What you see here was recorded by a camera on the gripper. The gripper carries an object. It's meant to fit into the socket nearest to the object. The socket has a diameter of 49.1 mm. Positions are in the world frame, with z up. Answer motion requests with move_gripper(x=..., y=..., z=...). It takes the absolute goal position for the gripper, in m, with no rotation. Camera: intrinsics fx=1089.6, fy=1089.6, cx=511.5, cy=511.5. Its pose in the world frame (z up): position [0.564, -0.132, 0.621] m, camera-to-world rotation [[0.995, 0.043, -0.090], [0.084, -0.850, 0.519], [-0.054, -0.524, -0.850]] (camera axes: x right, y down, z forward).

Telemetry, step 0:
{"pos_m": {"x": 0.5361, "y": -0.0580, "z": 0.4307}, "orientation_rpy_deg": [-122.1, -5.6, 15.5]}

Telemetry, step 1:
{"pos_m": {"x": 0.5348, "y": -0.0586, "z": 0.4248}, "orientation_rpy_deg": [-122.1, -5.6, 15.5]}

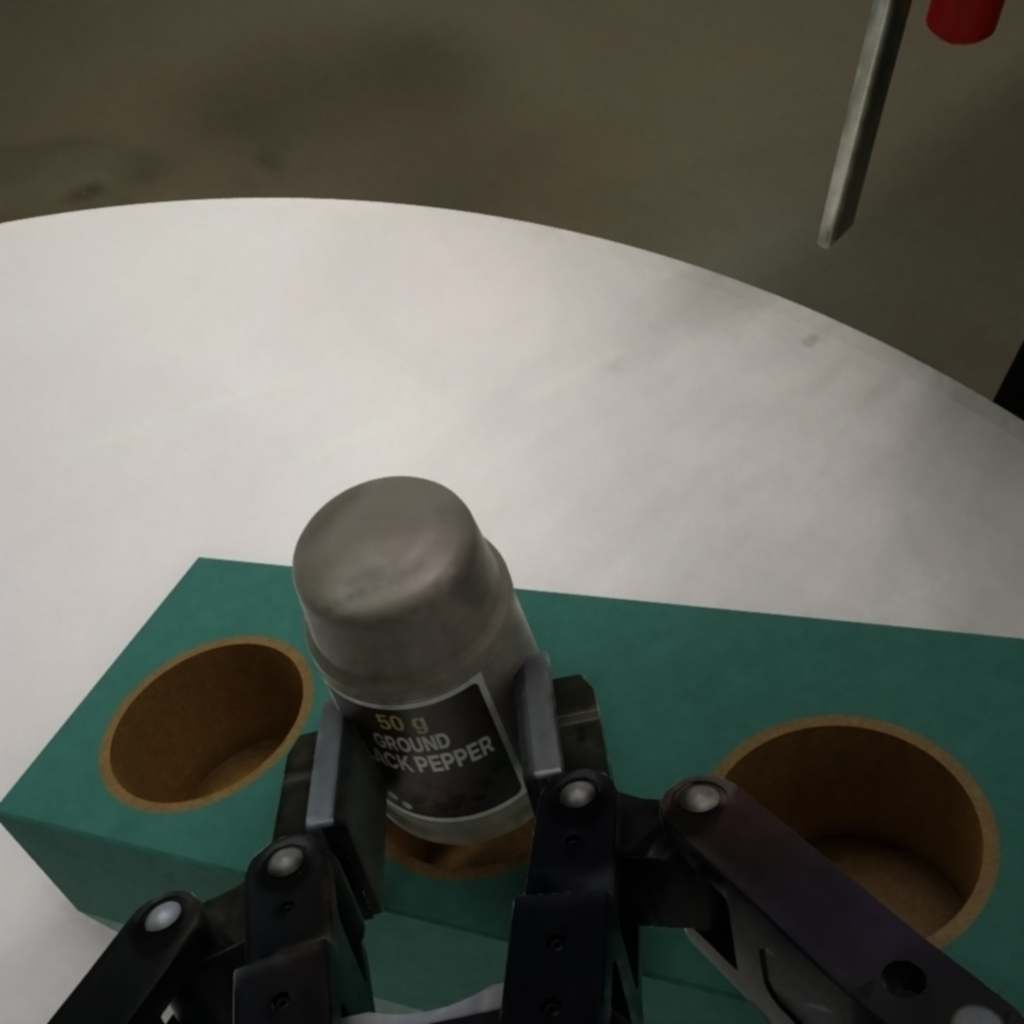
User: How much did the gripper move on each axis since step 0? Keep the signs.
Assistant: {"x": -0.0013, "y": -0.0006, "z": -0.0059}
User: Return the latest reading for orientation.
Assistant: [-122.1, -5.6, 15.5]
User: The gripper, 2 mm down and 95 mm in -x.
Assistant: move_gripper(x=0.4398, y=-0.0586, z=0.4228)
